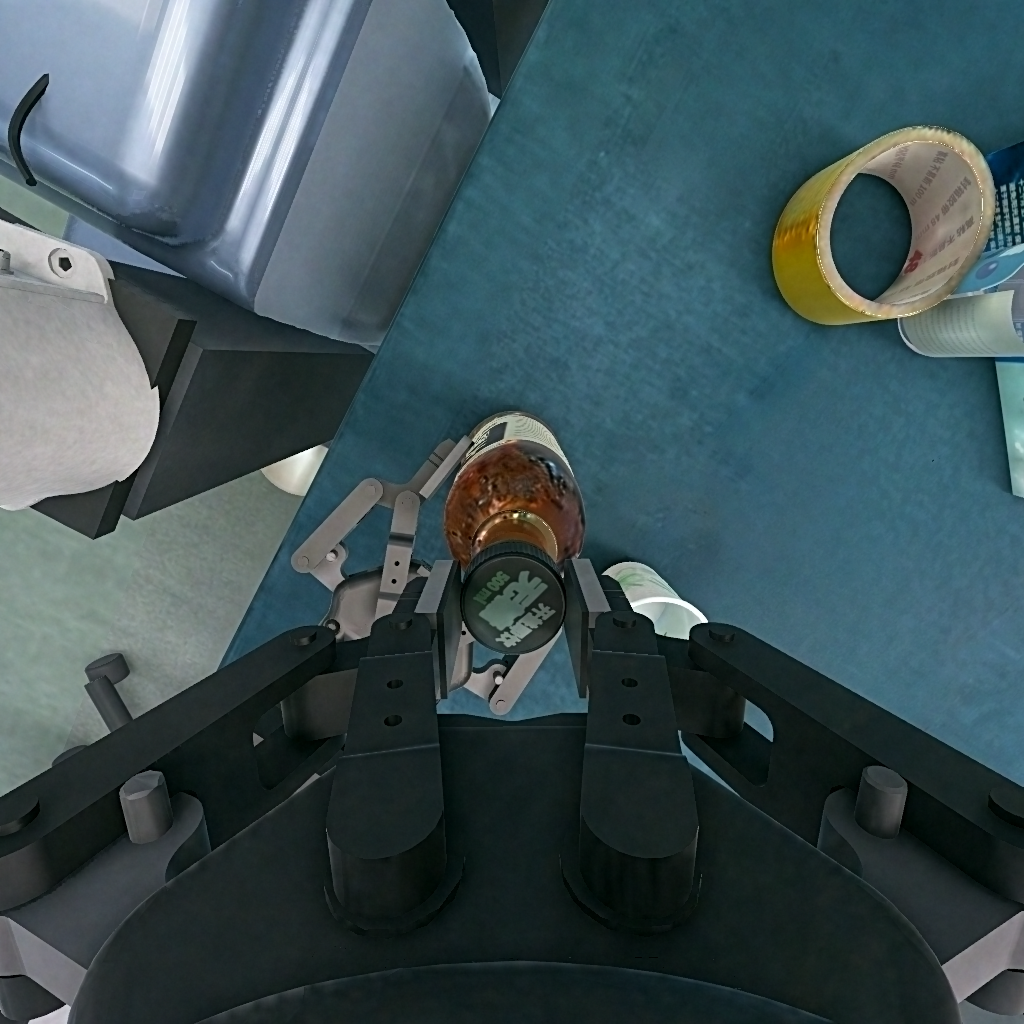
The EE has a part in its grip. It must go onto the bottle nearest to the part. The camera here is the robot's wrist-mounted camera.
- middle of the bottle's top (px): (514, 565)
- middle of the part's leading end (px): (512, 587)
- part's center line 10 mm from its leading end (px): (512, 598)
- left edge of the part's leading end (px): (462, 584)
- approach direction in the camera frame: [0.03, -0.27, 0.96]
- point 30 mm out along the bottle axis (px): (511, 602)
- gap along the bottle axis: 24.8 mm
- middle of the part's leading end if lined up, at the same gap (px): (511, 595)
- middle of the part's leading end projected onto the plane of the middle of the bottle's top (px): (514, 559)
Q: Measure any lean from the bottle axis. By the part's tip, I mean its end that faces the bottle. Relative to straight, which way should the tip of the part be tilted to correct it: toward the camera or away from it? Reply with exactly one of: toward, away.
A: toward
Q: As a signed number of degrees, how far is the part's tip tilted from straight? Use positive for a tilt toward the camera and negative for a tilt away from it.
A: -7°
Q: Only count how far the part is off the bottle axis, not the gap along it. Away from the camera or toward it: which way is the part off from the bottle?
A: toward
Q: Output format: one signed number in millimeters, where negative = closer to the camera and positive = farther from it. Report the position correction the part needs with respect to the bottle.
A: 2.5
